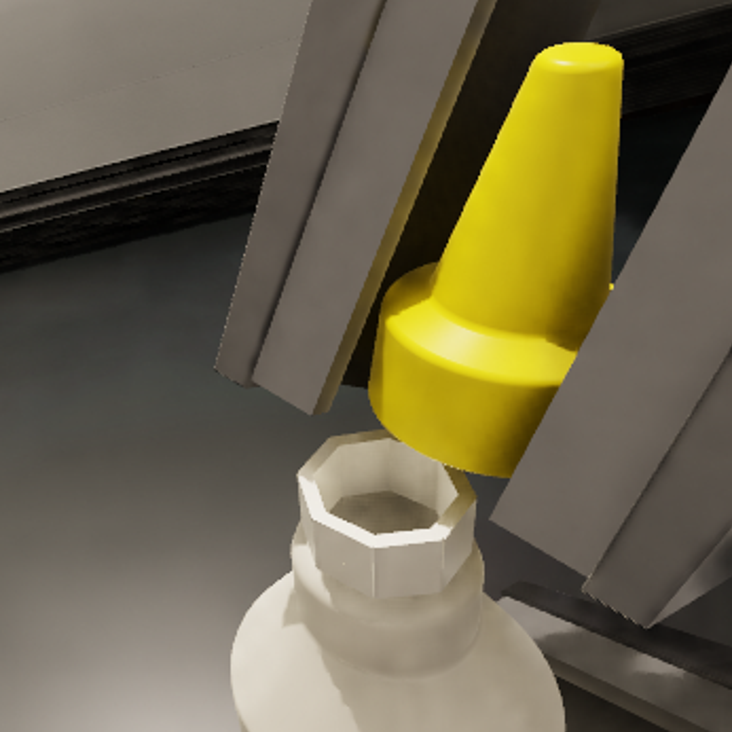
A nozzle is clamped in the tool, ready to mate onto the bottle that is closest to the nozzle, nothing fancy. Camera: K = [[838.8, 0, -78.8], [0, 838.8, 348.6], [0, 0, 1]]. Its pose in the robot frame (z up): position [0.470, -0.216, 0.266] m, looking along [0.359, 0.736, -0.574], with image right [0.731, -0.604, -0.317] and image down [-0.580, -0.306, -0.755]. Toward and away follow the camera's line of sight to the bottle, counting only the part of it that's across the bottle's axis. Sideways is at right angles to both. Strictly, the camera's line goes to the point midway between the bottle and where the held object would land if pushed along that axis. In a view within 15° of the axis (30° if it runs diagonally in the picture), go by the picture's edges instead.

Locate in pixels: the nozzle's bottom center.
(484, 408)
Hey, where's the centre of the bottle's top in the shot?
(382, 484)
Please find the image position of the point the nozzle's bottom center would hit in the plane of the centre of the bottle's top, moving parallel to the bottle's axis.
(481, 441)
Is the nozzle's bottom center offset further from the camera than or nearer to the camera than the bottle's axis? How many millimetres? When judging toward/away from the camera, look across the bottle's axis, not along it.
further, 7.0 mm
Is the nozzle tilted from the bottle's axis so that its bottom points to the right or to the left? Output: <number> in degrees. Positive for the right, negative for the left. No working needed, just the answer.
-6.5
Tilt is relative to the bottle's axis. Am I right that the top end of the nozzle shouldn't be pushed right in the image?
Yes
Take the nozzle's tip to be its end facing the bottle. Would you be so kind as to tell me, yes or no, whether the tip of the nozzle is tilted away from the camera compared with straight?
No
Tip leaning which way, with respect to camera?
Toward the camera.
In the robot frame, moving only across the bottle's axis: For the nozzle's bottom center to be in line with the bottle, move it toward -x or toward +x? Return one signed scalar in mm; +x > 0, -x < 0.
-9.7
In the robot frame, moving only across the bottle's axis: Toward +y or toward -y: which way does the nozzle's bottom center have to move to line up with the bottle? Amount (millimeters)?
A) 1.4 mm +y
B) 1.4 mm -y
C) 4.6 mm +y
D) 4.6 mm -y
C
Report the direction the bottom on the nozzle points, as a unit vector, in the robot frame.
[-0.13, 0.06, -0.99]
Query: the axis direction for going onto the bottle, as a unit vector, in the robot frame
[0.00, 0.00, -1.00]
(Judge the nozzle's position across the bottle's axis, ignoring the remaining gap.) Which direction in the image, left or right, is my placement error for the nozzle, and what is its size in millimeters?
Right, 8.1 mm
